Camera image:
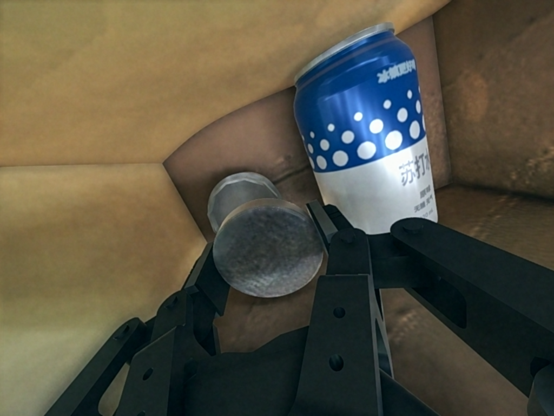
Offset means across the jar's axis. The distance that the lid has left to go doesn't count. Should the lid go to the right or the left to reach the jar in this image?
The left

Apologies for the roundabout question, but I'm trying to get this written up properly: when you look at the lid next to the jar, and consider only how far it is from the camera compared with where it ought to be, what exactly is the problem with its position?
It's too far from the camera

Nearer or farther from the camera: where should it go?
nearer

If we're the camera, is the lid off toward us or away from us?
away from us

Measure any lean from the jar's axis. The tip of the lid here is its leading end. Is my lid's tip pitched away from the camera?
No.

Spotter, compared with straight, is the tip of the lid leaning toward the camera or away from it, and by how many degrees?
Toward the camera, 5°

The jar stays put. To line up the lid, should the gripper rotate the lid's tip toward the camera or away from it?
Rotate the tip 5° away from the camera.
